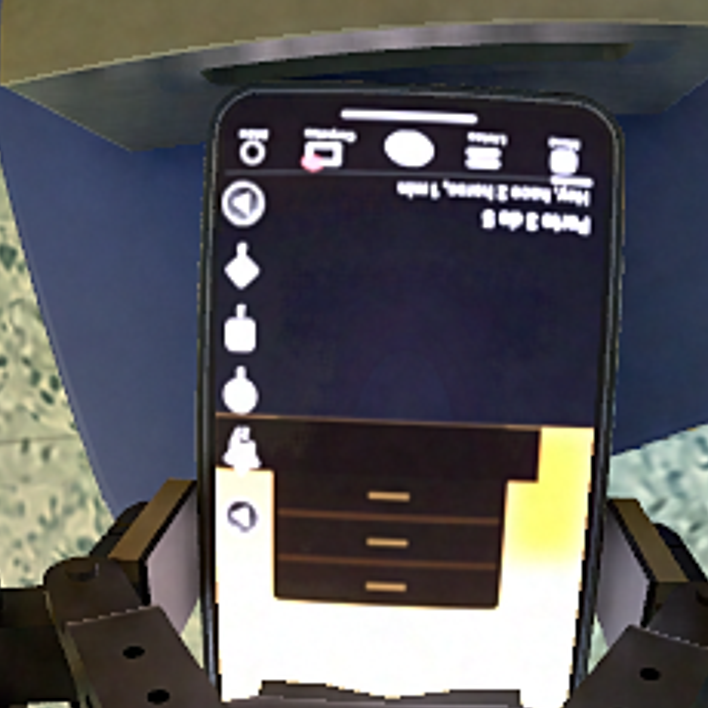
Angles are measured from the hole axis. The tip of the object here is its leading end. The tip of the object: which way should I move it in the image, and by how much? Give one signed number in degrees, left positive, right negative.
7°

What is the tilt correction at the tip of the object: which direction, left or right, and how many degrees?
Left, 7°

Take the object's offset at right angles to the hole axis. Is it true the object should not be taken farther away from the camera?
Yes
